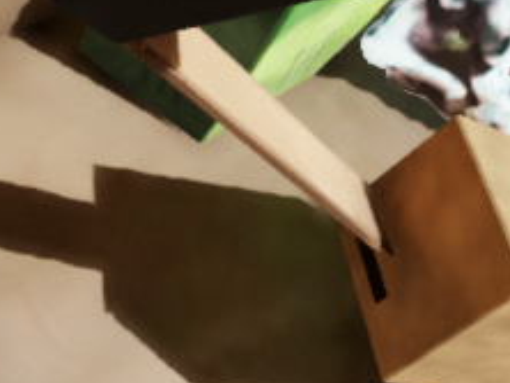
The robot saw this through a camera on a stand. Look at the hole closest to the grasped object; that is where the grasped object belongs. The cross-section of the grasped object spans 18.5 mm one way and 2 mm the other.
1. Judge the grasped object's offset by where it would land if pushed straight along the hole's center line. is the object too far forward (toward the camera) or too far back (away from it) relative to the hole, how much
too far forward, 4 mm

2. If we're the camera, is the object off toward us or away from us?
toward us

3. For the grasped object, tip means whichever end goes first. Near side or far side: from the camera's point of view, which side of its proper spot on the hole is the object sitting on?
Near side

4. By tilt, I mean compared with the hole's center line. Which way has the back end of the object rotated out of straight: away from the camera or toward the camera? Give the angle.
Toward the camera, 15°

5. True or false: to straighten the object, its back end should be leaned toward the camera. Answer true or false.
false

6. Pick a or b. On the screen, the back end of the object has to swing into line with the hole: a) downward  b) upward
a

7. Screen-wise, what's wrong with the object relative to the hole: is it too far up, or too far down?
It's too far up on the screen.

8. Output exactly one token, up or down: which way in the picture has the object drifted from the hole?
up

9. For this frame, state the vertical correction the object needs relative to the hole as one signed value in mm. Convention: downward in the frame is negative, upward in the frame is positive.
-8 mm
